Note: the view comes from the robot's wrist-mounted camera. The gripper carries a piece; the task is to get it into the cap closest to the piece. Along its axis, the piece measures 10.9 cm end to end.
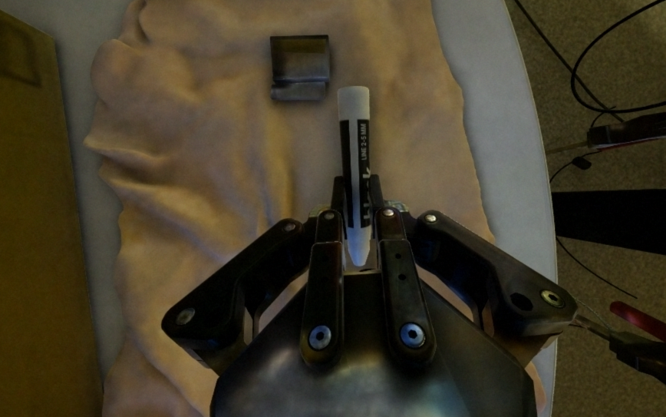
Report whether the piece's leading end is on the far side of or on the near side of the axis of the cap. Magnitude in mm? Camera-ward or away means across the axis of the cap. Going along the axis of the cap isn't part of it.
Unclear from this view: probably between 8.0 mm to the near side and 2.0 mm to the far side. A closer look or another angle would help.

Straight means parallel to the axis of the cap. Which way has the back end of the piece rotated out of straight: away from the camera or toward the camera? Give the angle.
Toward the camera, 15°

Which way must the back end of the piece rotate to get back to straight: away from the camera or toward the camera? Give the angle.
Away from the camera, 15°

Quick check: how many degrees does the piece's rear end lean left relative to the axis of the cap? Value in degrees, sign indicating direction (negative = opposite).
+1

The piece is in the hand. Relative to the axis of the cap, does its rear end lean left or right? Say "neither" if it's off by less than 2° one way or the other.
neither

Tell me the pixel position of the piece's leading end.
(359, 263)

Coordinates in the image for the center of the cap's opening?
(370, 271)

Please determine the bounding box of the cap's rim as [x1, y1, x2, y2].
[359, 268, 380, 275]

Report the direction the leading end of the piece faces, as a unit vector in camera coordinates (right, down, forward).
[0.04, 0.97, 0.25]

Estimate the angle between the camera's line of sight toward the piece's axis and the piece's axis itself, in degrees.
61

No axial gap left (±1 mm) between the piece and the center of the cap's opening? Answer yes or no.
no

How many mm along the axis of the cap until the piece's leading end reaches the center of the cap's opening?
6.6 mm

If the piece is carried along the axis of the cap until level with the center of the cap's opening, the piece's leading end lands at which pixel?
(359, 272)
